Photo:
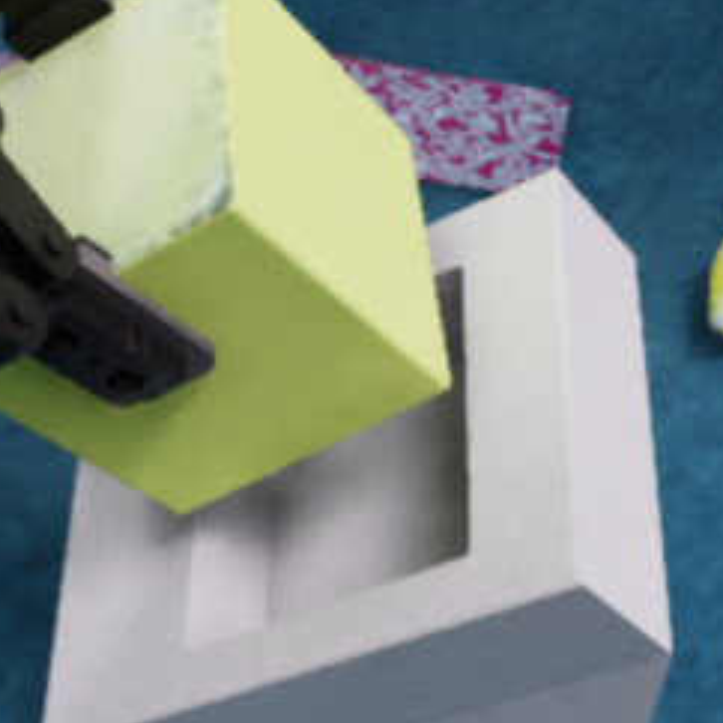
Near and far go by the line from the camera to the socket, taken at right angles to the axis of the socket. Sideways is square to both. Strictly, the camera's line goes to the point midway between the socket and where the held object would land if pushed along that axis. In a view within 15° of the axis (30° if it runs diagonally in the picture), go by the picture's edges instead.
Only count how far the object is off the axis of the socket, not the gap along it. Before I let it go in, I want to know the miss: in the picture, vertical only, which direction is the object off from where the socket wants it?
Up
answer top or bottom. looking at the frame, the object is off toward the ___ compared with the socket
top
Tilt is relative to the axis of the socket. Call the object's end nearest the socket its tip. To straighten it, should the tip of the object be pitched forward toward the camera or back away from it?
The tip should be pitched forward toward the camera.
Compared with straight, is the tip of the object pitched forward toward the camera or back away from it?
The tip is pitched back away from the camera.
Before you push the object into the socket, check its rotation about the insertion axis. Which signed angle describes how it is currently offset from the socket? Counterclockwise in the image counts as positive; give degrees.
+6°
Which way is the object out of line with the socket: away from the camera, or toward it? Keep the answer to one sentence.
It is out of line away from the camera.
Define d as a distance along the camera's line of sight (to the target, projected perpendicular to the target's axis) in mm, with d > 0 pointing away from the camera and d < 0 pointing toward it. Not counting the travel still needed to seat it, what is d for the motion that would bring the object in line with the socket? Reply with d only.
-24
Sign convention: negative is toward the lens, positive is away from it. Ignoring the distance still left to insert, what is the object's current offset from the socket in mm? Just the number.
24
